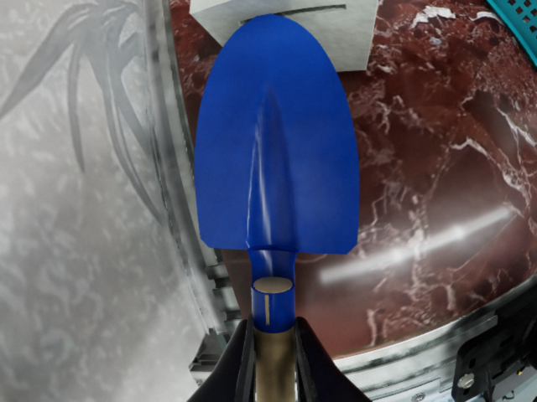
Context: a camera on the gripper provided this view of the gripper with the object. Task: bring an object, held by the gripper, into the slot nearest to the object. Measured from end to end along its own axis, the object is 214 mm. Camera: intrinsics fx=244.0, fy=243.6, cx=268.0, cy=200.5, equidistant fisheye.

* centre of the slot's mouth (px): [291, 14]
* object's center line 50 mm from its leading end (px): [268, 130]
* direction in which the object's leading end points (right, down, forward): [-0.04, -0.99, -0.12]
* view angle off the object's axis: 53 deg
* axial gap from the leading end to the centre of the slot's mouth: 1.6 mm
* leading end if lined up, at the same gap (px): [291, 16]
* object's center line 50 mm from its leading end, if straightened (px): [270, 128]
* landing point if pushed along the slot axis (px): [263, 12]
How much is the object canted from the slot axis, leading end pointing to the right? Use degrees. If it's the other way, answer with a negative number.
1
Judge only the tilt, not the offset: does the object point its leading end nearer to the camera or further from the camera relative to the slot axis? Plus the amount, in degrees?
nearer, 4 deg
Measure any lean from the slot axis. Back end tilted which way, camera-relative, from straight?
Away from the camera.
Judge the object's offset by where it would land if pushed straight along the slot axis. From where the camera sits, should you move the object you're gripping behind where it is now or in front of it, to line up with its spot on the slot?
Behind
